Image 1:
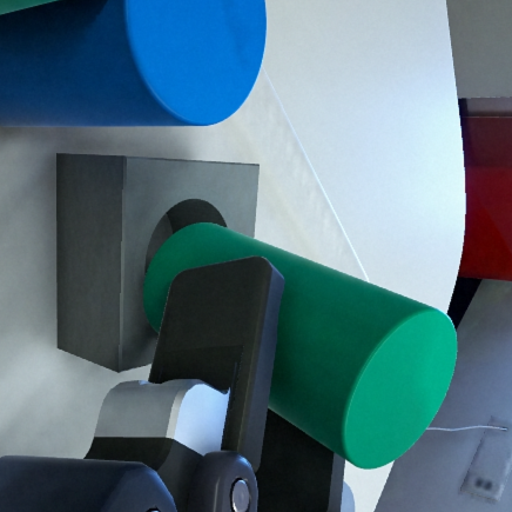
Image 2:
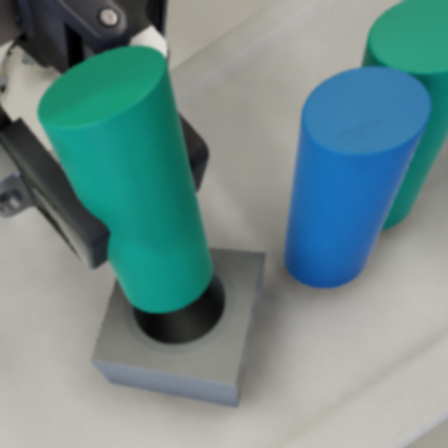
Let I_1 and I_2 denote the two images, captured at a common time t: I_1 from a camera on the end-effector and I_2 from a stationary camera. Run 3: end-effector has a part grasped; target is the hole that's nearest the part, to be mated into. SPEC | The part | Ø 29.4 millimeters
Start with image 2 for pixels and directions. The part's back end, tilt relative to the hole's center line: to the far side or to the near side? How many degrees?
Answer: Far side, 12°

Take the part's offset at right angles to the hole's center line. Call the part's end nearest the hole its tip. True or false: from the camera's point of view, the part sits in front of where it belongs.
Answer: False

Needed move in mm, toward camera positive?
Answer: 6.1 mm

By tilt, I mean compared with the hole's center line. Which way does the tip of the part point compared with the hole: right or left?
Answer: Right
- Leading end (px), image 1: (194, 283)
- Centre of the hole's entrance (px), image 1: (190, 262)
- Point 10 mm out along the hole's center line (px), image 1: (221, 268)
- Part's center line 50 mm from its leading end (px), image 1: (361, 370)
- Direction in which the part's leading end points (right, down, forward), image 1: [-0.58, -0.35, 0.73]
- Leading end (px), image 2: (167, 277)
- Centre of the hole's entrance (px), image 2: (178, 301)
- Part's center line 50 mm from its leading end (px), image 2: (113, 125)
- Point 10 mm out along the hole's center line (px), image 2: (173, 285)
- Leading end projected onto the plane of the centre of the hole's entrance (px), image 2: (170, 287)
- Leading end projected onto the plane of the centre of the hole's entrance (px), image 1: (176, 279)
